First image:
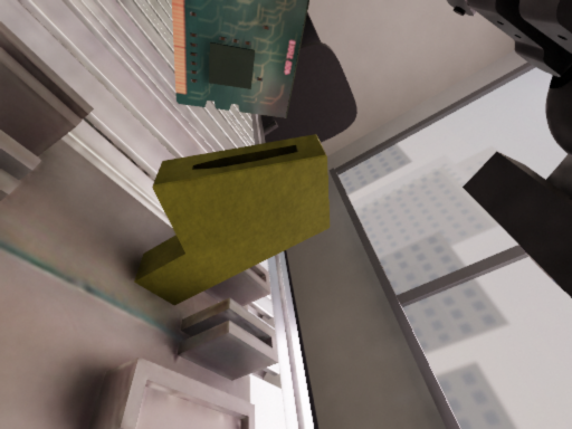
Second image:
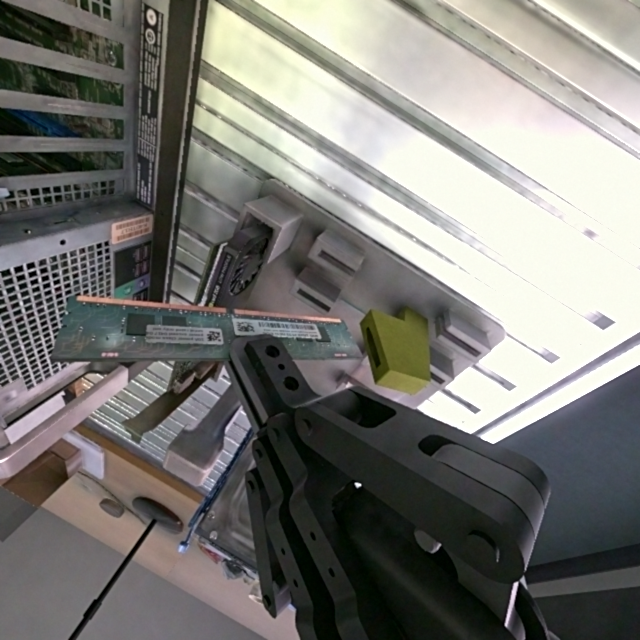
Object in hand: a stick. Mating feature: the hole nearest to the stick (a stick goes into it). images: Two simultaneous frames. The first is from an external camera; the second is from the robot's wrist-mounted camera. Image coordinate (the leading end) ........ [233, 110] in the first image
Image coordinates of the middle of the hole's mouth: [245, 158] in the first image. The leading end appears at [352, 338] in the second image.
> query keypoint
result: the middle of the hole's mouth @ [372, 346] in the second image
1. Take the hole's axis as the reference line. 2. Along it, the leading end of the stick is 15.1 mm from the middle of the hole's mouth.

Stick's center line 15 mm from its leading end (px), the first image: [238, 52]
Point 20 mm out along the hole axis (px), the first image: [229, 93]
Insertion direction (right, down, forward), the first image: [0.12, 0.76, 0.64]
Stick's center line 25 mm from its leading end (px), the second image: [318, 336]
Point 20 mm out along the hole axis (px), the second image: [345, 337]
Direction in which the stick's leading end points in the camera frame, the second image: [0.83, 0.07, 0.55]
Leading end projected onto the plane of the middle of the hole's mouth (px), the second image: [372, 345]
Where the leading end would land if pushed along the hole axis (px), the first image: [244, 157]
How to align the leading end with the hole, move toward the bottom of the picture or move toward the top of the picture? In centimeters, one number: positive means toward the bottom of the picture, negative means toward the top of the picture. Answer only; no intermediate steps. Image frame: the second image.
0.1
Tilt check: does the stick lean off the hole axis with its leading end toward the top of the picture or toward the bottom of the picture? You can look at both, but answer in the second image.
Up
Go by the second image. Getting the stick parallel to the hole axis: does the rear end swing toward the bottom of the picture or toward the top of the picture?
Up
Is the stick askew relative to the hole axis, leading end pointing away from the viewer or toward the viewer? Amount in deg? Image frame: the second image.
13° away
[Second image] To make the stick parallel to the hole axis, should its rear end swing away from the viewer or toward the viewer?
Away
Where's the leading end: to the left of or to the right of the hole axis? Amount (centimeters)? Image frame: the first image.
0.0 cm
